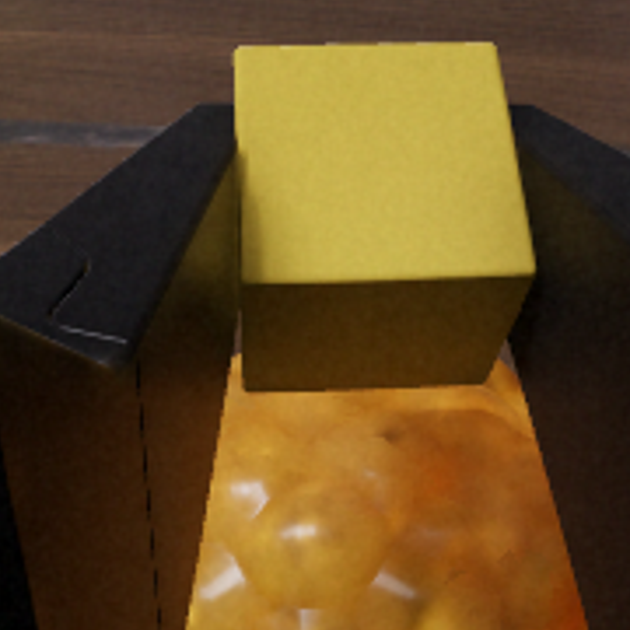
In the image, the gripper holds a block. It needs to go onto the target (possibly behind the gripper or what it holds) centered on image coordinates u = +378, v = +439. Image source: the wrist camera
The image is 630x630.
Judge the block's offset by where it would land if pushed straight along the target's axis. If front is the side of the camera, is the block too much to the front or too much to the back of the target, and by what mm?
Too much to the front, 9.1 mm.
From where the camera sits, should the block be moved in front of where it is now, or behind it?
behind
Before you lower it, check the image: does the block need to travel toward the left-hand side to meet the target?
No
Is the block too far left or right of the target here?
left
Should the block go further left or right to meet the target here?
right
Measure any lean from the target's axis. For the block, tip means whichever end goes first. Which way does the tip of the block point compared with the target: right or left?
Left
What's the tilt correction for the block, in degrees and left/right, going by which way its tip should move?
4° right
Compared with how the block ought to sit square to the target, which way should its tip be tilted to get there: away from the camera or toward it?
Toward it
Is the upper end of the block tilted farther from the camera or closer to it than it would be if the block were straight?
closer
